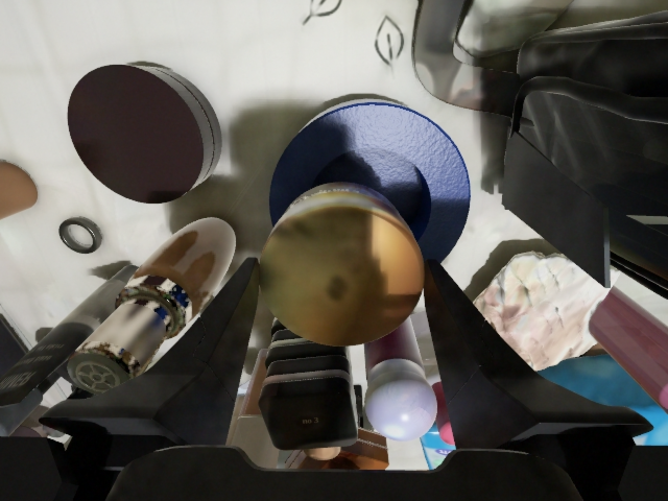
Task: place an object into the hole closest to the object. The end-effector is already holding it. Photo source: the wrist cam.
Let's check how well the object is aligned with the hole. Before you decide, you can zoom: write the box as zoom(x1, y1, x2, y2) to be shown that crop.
zoom(210, 50, 530, 370)
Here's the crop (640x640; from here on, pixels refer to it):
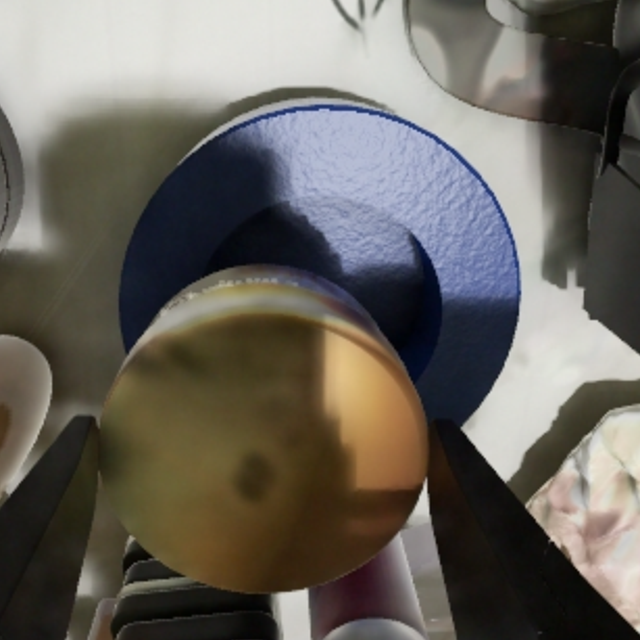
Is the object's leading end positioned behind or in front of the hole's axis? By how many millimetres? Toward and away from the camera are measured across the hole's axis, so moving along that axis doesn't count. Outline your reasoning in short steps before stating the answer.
Leading end at (262, 391), hole at (316, 323)
Gap along the axis ≈ 24.8 mm
Pushed straight in, it lands at (263, 354)
Its miss has a component of 26.8 px away from the viewer
Scale that way ≈ 3.17 px/mm
Offset = 26.8 / 3.17 = 8.5 mm
Final answer: behind, 8.5 mm
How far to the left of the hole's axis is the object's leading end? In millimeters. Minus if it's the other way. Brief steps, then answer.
Leading end at (262, 391), hole at (316, 323)
Gap along the axis ≈ 24.8 mm
Pushed straight in, it lands at (263, 354)
Its miss has a component of 55.3 px to the left
Scale that way ≈ 3.4 px/mm
Offset = 55.3 / 3.4 = 16.3 mm
Final answer: +16.3
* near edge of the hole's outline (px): (310, 195)
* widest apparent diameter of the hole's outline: 250 px
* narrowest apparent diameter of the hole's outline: 233 px
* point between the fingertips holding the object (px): (255, 431)
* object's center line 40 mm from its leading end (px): (261, 470)
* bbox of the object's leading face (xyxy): [134, 263, 392, 499]
